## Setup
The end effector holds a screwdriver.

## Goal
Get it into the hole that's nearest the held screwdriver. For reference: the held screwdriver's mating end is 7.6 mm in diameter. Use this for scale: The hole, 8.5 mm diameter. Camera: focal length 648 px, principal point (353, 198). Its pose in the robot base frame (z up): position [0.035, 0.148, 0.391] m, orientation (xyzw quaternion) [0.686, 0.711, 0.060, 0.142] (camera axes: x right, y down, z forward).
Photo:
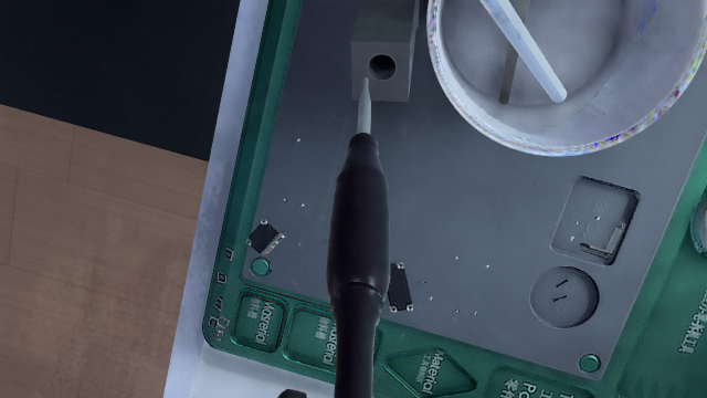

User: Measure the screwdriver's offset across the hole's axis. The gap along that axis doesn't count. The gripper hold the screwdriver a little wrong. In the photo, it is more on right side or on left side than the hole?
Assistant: Left side

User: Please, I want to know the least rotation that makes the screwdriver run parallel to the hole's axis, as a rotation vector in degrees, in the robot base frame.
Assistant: [5, -1, -2]

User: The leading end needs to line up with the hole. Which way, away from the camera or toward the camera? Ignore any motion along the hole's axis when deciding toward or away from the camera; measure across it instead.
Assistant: away

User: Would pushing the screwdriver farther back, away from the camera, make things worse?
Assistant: No

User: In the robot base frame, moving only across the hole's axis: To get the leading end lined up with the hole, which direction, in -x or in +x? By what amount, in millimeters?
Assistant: 1.8 mm +x

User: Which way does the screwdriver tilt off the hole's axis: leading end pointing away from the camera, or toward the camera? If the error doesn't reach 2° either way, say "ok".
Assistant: ok

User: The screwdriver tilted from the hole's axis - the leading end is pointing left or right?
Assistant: left

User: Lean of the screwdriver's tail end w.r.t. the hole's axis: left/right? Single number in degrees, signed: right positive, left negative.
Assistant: 5

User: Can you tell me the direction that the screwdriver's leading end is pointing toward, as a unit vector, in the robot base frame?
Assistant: [-0.37, -0.08, -0.92]

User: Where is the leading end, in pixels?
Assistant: (366, 77)

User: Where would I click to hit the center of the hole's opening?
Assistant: (382, 67)

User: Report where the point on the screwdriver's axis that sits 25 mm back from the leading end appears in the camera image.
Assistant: (364, 123)

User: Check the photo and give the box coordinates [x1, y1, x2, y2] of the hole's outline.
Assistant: [368, 54, 395, 80]

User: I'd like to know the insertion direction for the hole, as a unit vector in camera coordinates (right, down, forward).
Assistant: [0.12, -0.60, 0.79]

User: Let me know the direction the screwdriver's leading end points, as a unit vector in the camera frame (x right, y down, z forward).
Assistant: [0.03, -0.62, 0.78]

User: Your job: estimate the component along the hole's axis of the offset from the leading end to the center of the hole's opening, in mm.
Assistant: 11.0

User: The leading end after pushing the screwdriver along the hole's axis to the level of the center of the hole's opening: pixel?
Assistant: (369, 61)
